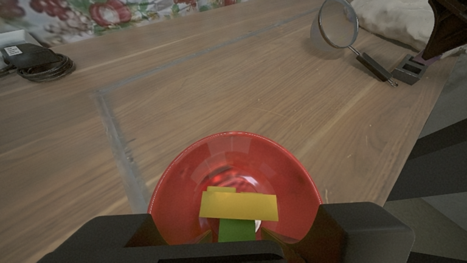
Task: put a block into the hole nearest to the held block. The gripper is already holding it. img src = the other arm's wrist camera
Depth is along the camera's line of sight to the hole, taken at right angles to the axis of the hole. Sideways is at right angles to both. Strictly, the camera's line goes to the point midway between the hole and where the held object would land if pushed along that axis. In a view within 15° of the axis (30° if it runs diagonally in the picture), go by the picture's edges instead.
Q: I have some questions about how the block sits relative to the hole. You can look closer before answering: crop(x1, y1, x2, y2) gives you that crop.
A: crop(360, 0, 460, 100)
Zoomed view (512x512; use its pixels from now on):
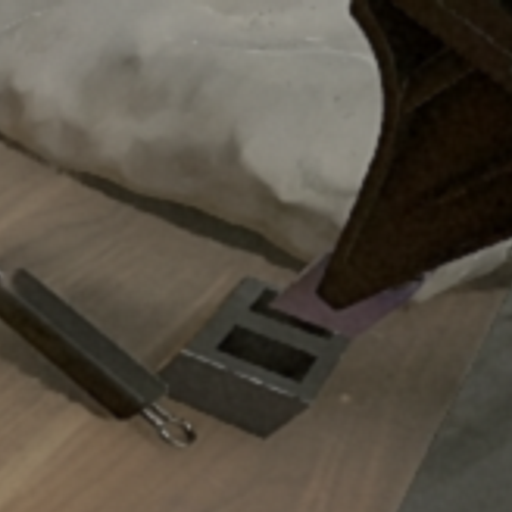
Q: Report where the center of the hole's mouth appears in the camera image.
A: [266, 352]
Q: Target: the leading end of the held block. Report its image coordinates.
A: [329, 302]
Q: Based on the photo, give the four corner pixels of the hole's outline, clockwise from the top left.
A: [235, 324], [318, 356], [300, 383], [214, 349]
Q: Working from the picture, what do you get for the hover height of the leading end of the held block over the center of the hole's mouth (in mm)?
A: 24 mm
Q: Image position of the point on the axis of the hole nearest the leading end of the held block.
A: [328, 301]
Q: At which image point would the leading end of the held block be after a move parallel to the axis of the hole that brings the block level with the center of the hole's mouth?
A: [267, 353]
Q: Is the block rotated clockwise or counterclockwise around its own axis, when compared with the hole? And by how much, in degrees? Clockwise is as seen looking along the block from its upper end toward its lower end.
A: clockwise, 1.1 deg
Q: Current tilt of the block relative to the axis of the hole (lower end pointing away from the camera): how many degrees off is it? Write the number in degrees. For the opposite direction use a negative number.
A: 13.6
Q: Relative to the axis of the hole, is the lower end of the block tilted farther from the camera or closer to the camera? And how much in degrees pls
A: farther, 13.6 deg
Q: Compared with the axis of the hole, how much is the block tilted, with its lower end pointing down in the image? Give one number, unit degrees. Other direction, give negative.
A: -2.0
